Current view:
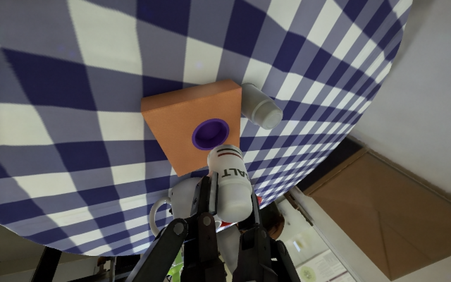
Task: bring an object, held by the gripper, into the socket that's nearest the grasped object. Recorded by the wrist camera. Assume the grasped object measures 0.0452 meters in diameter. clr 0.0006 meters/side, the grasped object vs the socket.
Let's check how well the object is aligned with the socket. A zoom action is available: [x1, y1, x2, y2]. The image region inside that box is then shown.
[180, 60, 330, 210]
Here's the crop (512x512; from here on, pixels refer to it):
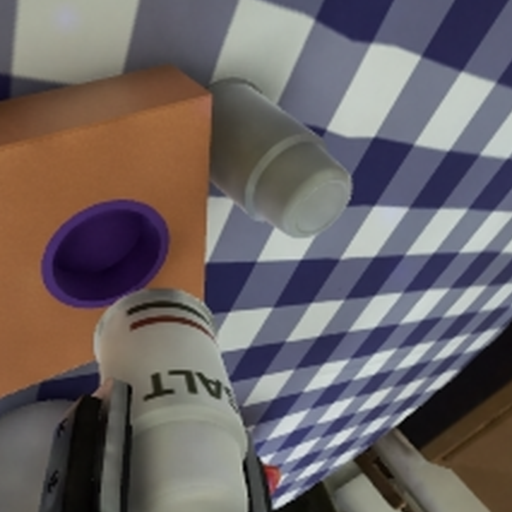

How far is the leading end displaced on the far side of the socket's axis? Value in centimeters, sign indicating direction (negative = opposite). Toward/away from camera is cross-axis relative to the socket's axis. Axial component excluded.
1.04

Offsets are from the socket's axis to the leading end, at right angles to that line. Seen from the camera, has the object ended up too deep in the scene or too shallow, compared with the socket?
Too deep

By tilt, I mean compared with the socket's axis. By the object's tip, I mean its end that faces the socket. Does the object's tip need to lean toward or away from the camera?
It needs to lean toward the camera.

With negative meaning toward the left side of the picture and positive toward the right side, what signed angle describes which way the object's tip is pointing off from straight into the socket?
+12°

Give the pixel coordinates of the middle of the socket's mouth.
(108, 258)

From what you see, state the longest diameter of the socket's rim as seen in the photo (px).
115

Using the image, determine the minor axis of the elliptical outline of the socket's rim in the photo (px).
83

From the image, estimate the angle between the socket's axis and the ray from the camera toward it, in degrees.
44

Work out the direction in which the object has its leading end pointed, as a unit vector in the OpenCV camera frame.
[-0.12, -0.51, 0.85]

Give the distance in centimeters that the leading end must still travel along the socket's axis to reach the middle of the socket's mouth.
3.78 cm

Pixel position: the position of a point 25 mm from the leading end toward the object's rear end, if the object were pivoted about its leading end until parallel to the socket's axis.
(186, 392)

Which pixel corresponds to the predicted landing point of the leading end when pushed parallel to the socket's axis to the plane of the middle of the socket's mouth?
(118, 273)
